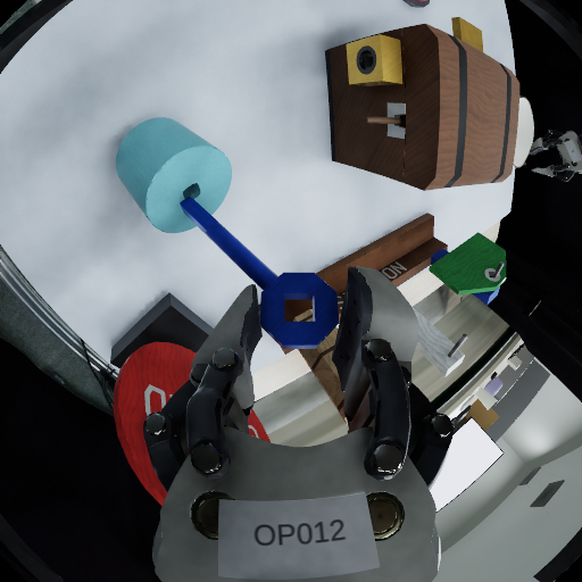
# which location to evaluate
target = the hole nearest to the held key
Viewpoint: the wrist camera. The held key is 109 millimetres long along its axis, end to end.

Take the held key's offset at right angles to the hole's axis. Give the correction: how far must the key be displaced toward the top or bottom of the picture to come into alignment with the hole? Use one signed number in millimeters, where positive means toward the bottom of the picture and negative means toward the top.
-7.1 mm

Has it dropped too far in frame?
Yes

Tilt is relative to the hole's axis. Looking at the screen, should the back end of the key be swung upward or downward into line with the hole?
downward
